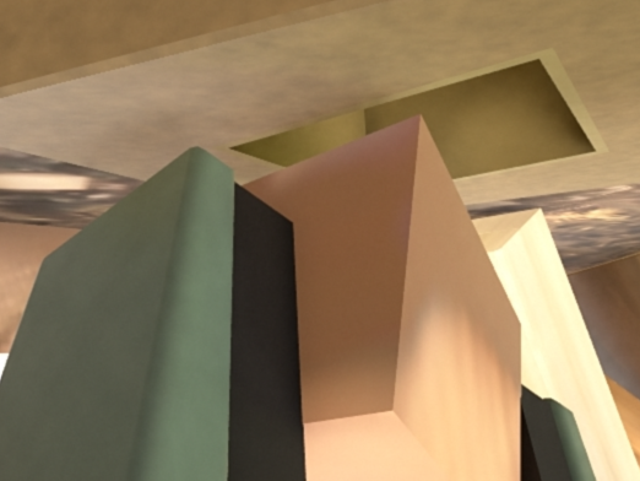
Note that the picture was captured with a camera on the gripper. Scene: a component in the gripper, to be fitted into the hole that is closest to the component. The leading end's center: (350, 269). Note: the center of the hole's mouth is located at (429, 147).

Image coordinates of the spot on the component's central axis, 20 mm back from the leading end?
(325, 447)

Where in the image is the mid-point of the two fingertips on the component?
(337, 348)

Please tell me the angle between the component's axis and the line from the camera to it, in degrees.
61 degrees

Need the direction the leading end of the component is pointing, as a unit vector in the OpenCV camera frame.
[0.16, -0.77, 0.61]

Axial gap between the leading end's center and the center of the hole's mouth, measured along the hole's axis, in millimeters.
14 mm

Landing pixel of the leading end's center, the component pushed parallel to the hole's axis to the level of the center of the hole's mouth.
(342, 148)

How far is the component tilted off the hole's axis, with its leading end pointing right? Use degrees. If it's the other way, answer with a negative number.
+9

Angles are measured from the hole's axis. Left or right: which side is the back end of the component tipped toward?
Left

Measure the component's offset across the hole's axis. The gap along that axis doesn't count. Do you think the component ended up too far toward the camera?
Yes

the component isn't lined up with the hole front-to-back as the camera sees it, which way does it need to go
back, away from the camera

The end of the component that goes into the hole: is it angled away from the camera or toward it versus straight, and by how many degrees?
Away from the camera, 25°
